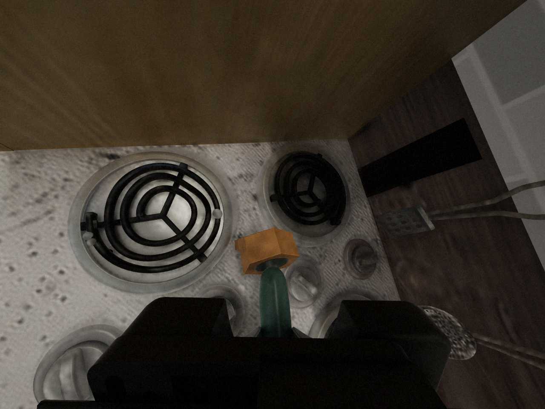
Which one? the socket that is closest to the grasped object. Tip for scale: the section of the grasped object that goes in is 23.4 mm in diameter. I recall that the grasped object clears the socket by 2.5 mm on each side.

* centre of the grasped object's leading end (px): (271,266)
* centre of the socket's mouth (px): (271,265)
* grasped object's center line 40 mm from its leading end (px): (275,320)
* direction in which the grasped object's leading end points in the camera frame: [-0.08, -0.88, 0.46]
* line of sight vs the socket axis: 75°
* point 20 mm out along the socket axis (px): (277,289)

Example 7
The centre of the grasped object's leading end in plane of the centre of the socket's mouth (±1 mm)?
yes
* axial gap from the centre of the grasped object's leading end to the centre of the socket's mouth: 0.9 mm
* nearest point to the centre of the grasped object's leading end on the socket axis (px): (271,266)
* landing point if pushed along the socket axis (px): (271,265)

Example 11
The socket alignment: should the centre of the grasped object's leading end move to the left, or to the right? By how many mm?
right, 0.1 mm

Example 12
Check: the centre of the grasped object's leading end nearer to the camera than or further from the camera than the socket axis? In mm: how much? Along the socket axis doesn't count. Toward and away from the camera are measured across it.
Unclear from this view: somewhere between 3.0 mm nearer and 10.0 mm further. I'd look again from closer, or from another side.

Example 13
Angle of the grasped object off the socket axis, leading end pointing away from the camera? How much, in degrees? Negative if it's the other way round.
-6

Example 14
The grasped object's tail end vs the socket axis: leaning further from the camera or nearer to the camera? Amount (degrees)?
further, 6°

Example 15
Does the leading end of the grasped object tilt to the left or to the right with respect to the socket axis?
right

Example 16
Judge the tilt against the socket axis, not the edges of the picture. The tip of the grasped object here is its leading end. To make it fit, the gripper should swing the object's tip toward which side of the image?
Left
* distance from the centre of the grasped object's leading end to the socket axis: 0.2 mm
